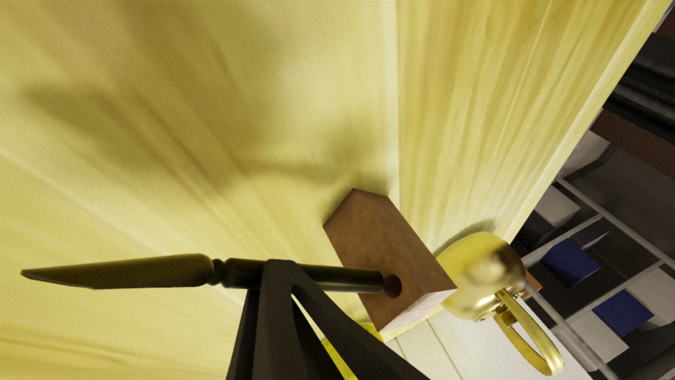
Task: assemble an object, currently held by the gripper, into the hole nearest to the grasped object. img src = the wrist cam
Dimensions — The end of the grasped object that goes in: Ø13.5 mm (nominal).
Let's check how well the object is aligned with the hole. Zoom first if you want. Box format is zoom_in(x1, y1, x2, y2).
zoom_in(320, 210, 430, 320)
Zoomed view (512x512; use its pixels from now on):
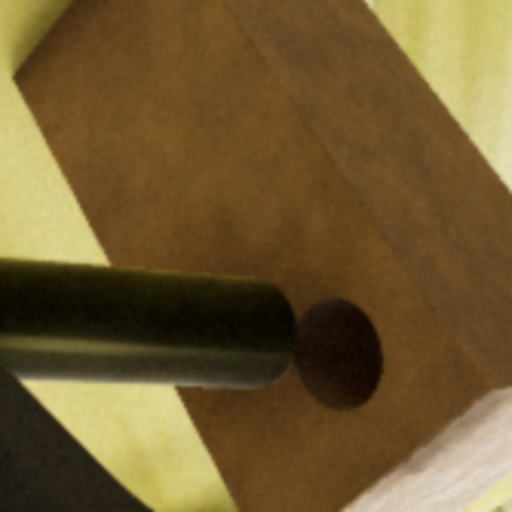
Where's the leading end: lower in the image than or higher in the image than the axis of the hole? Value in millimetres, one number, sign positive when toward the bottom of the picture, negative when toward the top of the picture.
-3.5
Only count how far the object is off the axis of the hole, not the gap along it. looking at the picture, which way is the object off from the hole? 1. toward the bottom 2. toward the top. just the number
2
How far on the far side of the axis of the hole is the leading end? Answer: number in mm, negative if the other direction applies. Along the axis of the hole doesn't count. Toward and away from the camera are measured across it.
3.7
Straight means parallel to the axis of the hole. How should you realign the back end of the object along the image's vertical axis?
Tilt it down
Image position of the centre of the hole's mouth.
(337, 353)
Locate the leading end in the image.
(258, 332)
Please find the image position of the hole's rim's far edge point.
(293, 357)
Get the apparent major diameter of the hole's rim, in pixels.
115 px
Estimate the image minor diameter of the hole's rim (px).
88 px
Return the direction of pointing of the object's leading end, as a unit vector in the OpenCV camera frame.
[0.72, 0.23, 0.66]
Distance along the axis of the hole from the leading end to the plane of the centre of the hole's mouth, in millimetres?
11.3 mm
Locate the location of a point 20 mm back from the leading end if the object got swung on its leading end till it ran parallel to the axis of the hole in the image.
(153, 341)
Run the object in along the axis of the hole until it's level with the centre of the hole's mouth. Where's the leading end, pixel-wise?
(310, 328)
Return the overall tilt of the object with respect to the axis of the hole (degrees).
4°
